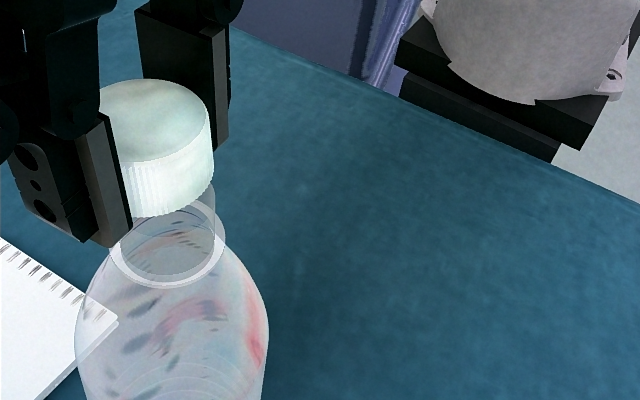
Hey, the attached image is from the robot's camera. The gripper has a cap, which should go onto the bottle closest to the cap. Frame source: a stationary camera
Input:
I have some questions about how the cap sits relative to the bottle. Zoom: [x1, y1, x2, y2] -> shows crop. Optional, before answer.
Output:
[40, 130, 280, 370]
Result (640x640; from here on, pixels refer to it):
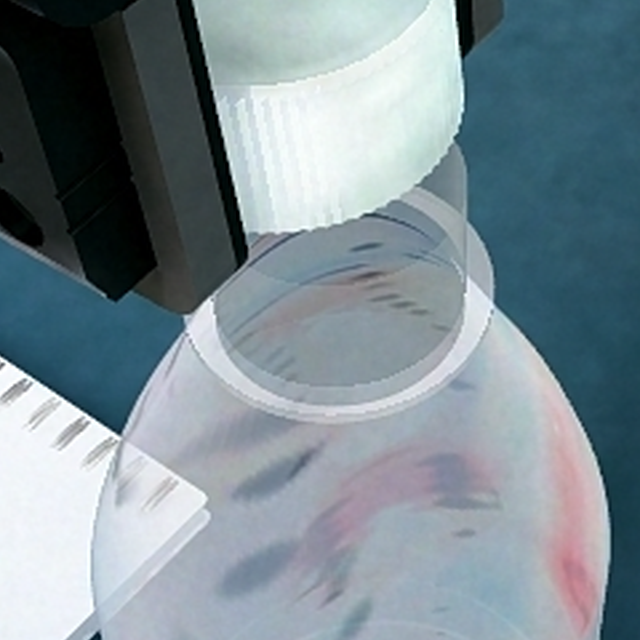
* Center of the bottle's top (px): (340, 284)
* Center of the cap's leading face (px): (290, 109)
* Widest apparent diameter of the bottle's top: 310 px
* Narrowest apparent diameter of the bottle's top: 239 px
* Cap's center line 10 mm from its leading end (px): (276, 30)
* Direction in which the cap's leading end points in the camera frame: [-0.05, 0.69, 0.72]
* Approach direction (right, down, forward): [-0.13, 0.65, 0.75]
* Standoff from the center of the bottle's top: 24.0 mm
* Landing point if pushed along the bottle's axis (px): (304, 265)

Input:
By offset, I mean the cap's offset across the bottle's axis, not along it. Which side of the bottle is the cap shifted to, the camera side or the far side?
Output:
The far side, 2.9 mm.

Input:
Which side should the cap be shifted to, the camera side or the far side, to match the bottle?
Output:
The camera side, 2.9 mm.

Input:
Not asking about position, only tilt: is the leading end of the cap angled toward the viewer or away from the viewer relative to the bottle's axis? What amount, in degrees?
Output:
Toward, 3.6 degrees

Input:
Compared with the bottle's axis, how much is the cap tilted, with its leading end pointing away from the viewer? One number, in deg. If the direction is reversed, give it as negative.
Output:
-3.6

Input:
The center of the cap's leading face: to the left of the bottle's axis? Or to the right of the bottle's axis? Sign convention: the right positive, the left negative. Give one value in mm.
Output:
-3.4

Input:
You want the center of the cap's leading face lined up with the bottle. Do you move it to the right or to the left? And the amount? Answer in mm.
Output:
Right, 3.4 mm
